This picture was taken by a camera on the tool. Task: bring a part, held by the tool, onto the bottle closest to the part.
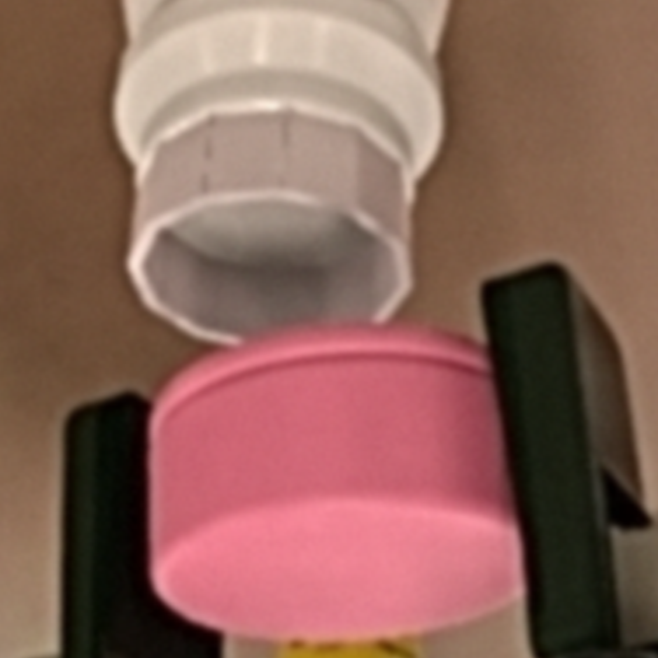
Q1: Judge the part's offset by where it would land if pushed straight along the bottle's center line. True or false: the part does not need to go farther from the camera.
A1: False

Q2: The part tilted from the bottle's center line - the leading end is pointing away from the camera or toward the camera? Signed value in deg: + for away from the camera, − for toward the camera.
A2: -1

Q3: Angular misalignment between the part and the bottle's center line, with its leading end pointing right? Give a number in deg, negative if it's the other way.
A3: -4

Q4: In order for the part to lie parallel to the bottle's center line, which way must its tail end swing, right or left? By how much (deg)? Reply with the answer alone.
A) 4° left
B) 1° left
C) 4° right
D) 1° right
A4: A

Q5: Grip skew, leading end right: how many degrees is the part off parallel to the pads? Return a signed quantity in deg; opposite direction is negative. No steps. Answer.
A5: 0

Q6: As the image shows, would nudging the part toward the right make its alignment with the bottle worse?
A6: Yes

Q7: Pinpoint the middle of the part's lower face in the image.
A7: (342,415)

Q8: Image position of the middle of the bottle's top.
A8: (270,276)

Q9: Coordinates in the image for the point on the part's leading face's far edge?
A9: (334,493)

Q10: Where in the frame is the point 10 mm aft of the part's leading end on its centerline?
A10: (347,502)

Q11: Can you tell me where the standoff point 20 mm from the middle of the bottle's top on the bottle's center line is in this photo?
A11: (262,424)

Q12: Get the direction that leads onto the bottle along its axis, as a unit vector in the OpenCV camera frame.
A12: [0.04, -0.70, 0.72]

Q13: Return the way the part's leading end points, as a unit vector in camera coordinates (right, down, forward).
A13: [-0.04, -0.70, 0.71]

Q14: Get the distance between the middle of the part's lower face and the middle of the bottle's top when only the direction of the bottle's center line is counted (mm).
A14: 22.9

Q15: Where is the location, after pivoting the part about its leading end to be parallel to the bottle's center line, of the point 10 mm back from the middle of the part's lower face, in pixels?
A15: (340,502)

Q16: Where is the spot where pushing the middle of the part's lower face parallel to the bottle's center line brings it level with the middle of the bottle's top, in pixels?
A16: (343,239)
